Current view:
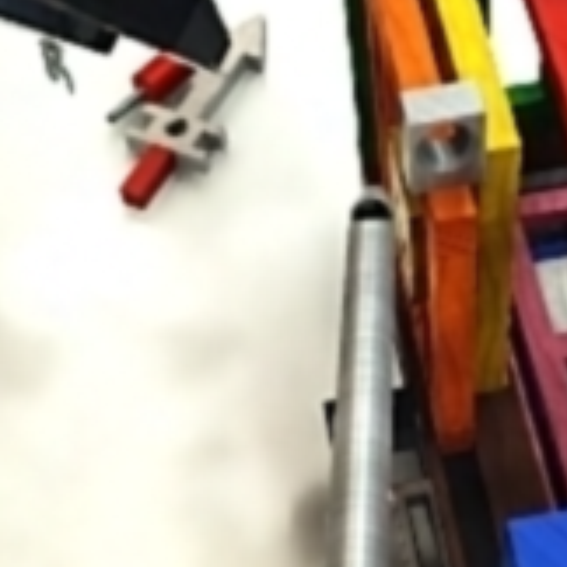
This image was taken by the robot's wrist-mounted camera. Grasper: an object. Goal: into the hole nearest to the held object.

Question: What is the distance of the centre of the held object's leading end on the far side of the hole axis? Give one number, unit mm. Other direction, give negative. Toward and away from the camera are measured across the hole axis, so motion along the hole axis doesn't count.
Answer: 0.4
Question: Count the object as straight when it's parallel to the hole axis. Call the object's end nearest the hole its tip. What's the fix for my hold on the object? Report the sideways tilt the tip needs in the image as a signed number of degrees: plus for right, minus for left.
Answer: -7.4°
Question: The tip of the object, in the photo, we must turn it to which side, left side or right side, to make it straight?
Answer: left
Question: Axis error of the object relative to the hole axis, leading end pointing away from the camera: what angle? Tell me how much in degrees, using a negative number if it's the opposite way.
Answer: 16.5
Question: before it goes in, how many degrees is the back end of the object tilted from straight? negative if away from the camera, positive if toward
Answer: +16.5°
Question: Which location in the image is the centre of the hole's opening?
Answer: (447, 147)
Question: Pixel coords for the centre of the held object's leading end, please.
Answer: (373, 196)
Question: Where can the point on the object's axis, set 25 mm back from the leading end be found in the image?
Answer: (369, 283)
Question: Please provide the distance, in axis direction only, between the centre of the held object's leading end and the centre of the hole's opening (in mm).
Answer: 6.0 mm
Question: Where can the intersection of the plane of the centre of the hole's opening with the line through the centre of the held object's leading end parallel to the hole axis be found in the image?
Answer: (368, 170)
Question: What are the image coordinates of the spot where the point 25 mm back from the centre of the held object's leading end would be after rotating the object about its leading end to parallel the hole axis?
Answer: (398, 310)
